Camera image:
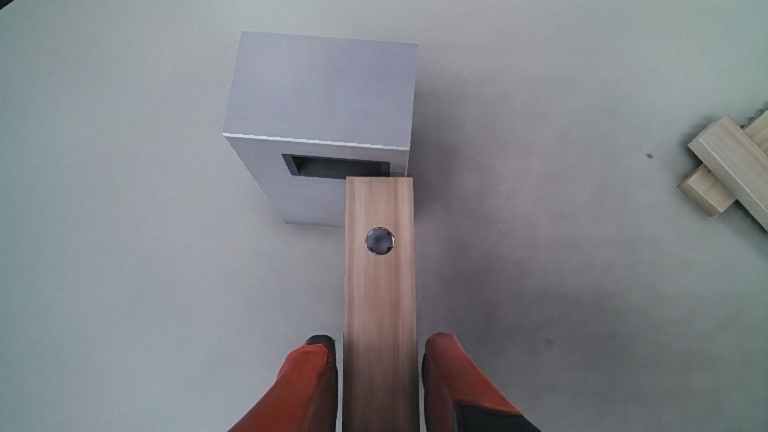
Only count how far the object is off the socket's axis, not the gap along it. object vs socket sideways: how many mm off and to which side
11.7 mm, right
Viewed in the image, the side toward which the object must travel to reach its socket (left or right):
Left
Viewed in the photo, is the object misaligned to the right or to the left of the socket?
Right
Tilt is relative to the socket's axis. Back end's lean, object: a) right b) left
a
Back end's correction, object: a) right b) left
b
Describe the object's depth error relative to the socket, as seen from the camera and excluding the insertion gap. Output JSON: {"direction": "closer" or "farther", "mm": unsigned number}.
{"direction": "closer", "mm": 1.5}
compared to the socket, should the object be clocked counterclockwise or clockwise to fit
counterclockwise
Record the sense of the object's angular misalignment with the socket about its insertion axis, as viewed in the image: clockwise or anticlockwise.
clockwise
